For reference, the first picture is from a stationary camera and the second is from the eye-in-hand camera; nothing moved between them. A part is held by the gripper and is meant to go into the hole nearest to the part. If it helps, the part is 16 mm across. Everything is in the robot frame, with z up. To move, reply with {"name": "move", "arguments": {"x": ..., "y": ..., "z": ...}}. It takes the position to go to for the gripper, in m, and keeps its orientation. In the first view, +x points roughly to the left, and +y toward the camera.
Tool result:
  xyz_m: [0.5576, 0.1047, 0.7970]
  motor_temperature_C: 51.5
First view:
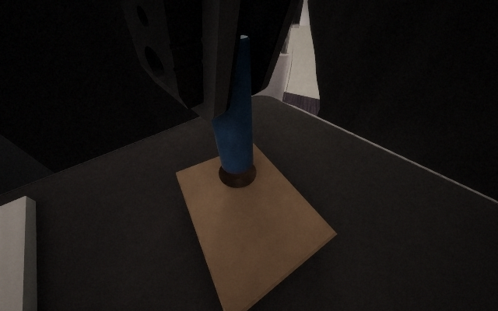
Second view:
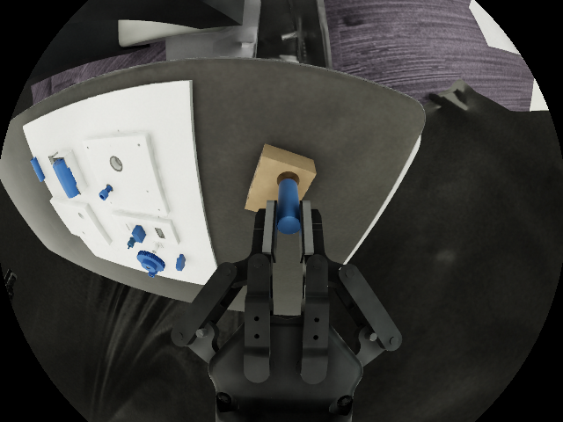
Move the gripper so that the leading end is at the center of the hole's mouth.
{"name": "move", "arguments": {"x": 0.5576, "y": 0.1045, "z": 0.7894}}
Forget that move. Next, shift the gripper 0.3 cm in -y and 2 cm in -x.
{"name": "move", "arguments": {"x": 0.5376, "y": 0.1017, "z": 0.7970}}
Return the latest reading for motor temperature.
51.5 C
